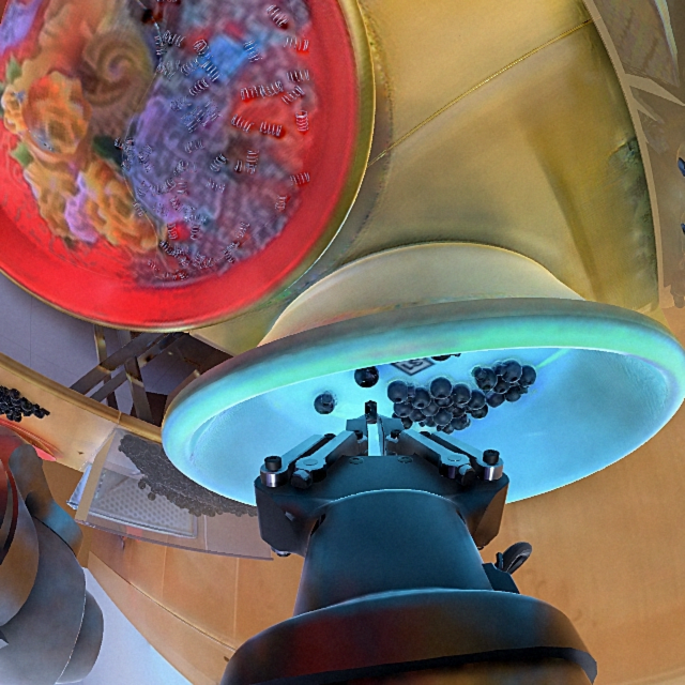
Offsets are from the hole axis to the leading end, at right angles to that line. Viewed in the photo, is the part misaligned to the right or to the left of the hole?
Right
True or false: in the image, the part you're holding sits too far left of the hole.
False
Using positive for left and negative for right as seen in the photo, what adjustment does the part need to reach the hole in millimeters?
+2 mm
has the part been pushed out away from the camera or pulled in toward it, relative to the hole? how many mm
pulled in toward the camera, 2 mm
